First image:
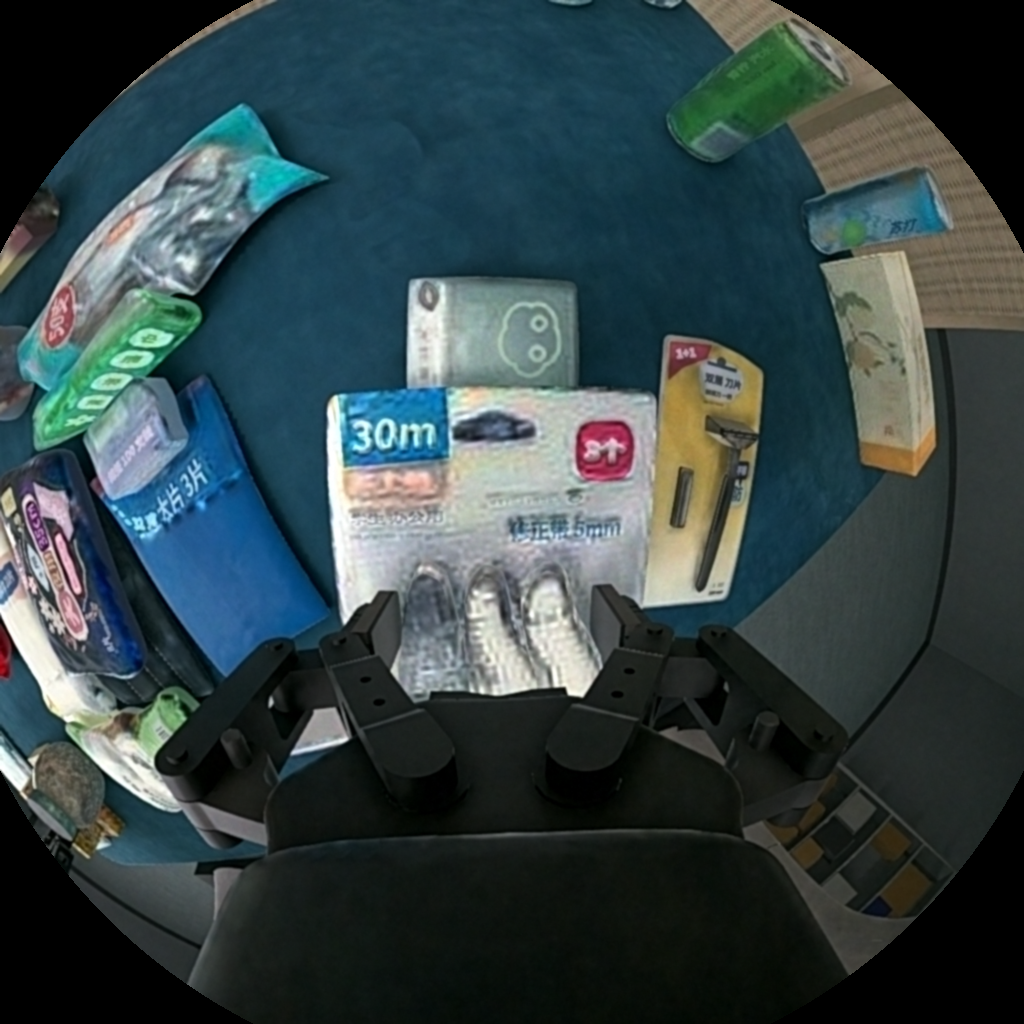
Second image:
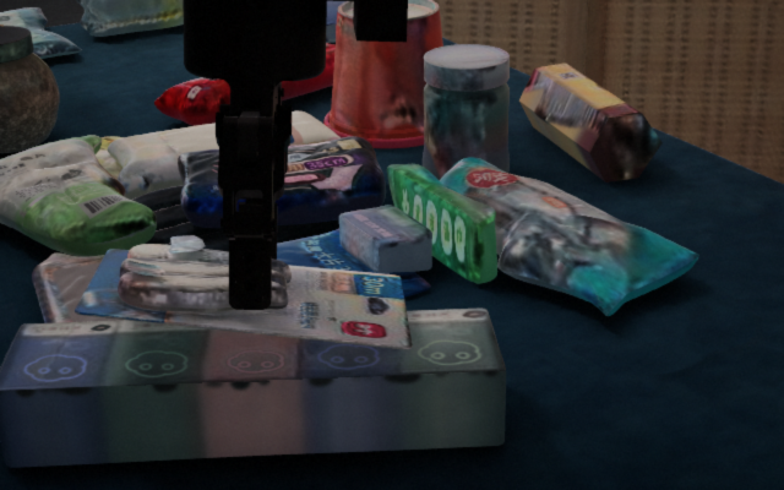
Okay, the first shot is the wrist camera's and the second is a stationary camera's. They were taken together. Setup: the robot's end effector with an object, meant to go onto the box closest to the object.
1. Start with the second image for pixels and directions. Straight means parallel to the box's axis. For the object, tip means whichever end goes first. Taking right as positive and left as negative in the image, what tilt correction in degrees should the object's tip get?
9°
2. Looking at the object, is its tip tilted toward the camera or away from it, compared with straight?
toward
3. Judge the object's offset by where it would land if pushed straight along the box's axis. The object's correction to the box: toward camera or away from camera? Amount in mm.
Toward camera, 5.3 mm.
